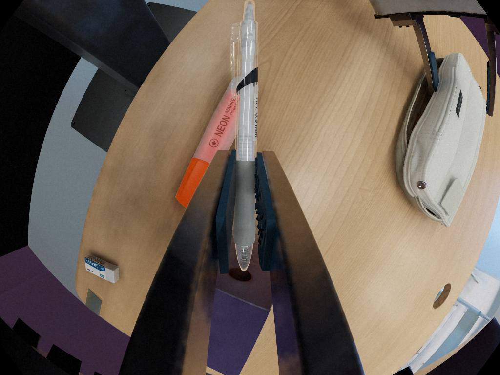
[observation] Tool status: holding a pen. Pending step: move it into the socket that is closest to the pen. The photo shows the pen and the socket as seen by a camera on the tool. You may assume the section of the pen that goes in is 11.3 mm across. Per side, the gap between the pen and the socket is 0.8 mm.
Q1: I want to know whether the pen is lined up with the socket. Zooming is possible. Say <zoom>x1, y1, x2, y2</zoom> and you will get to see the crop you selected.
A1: <zoom>180, 190, 290, 300</zoom>
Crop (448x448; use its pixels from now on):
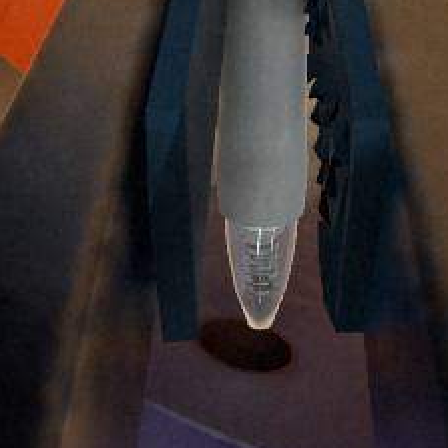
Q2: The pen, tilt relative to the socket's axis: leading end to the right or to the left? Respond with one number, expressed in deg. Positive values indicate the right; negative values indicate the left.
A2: +13
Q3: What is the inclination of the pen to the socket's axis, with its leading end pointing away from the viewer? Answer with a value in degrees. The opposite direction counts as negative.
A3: +8
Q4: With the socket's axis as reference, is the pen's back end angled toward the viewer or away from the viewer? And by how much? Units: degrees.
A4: toward, 8 degrees
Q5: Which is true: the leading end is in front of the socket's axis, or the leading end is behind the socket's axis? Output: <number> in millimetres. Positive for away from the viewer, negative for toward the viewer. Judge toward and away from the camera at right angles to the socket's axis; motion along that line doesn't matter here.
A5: +4
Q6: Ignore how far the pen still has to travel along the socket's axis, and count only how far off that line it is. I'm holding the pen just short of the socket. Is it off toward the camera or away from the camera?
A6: It's off away from the camera.
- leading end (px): (259, 322)
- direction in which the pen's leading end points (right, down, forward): [-0.02, 0.98, 0.20]
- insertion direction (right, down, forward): [-0.26, 0.96, 0.09]
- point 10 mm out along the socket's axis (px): (263, 280)
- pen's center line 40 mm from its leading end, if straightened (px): (342, 43)
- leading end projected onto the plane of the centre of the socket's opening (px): (256, 333)
